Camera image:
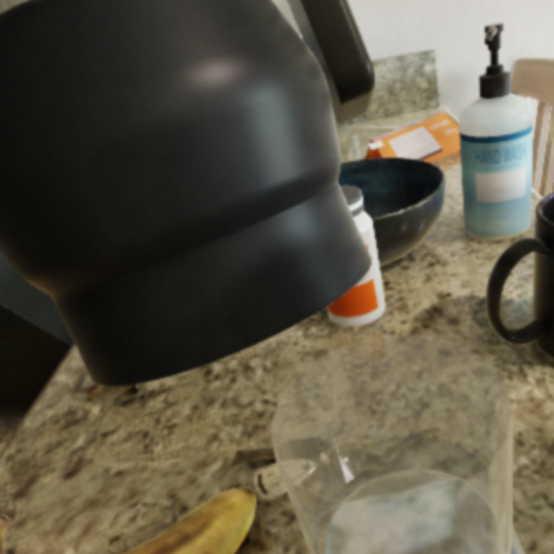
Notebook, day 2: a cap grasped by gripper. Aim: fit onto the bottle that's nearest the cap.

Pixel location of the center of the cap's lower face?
[237, 309]

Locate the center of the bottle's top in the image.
[387, 402]

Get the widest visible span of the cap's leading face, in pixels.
303

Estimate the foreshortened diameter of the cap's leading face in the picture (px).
64

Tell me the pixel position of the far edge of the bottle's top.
[361, 339]

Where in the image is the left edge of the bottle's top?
[271, 434]

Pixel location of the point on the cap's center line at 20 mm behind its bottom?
[182, 192]

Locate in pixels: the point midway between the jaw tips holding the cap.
[195, 193]

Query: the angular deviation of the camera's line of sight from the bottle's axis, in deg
48

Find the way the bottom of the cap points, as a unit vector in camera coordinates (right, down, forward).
[0.33, 0.88, 0.33]

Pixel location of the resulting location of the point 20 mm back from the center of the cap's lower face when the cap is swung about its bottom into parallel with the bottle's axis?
[196, 193]

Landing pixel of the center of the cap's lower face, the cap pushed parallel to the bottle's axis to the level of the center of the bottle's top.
[271, 409]

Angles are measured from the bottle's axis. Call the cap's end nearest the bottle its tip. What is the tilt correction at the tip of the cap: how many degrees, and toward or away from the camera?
15° away from the camera

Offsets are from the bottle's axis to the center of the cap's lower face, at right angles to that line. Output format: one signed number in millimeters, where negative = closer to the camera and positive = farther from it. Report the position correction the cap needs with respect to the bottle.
-6.9

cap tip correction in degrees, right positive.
-8
